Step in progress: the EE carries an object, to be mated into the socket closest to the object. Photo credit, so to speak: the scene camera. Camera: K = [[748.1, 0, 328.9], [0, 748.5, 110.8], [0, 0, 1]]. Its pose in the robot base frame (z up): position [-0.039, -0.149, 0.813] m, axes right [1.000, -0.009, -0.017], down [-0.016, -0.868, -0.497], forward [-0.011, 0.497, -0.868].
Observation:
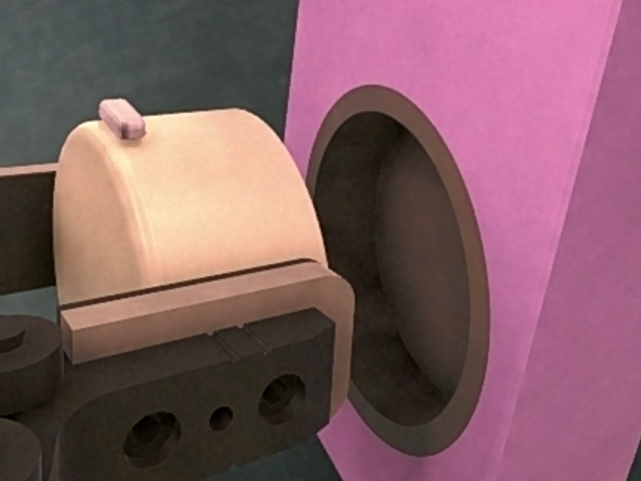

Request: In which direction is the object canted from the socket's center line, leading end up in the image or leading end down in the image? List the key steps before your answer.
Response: Leading end at (248, 264)
20 mm back along its center line: (135, 288)
If it were straight, that would be at (131, 280)
The difference has a component of 7.8 px down in the image
At about 6.32 px/mm, that's 7.8 / 6.32 = 1.2 mm
Its back end leans asin(1.2 / 20) = 3° that way, so its leading end points up in the image
So: Up
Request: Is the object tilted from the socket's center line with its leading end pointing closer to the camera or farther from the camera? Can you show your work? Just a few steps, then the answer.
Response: Leading end at (248, 264)
20 mm back along its center line: (135, 288)
If it were straight, that would be at (131, 280)
The difference has a component of 2.4 px closer to the camera
At about 1.18 px/mm, that's 2.4 / 1.18 = 2.0 mm
Its back end leans asin(2.0 / 20) = 6° that way, so its leading end points farther from the camera
So: Farther
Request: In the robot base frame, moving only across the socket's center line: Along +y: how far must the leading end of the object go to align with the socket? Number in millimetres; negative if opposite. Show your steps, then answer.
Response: Move down in the image ≈ 3.5 mm, along [0.13, -0.94, -0.32]
Move farther from the camera ≈ 2.1 mm, along [-0.43, 0.23, -0.87]
y: 3.5 × -0.94 + 2.1 × 0.23 = -2.8 mm
So: -2.8
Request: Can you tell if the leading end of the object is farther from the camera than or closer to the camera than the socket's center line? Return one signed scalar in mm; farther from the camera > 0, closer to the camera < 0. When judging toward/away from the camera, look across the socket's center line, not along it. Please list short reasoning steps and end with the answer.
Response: Leading end at (248, 264), socket at (376, 264)
Gap along the axis ≈ 26.2 mm
Pushed straight in, it lands at (378, 244)
Its miss has a component of 5.2 px closer to the camera
Scale that way ≈ 2.51 px/mm
Offset = 5.2 / 2.51 = 2.1 mm
So: -2.1
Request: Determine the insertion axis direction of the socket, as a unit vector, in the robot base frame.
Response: [0.89, 0.25, -0.37]
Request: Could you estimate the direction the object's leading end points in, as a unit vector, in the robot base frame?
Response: [0.83, 0.33, -0.44]
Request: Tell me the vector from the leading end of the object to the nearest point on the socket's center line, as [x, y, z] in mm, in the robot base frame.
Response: [-0.4, -2.8, -2.9]
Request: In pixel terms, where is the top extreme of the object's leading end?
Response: (220, 113)
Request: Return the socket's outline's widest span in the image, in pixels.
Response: 319
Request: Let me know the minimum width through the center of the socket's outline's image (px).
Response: 150
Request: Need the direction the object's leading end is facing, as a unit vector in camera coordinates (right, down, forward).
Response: [0.84, -0.08, 0.54]
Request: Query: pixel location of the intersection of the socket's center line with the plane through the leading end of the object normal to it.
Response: (246, 284)
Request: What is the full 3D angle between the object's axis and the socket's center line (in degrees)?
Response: 7
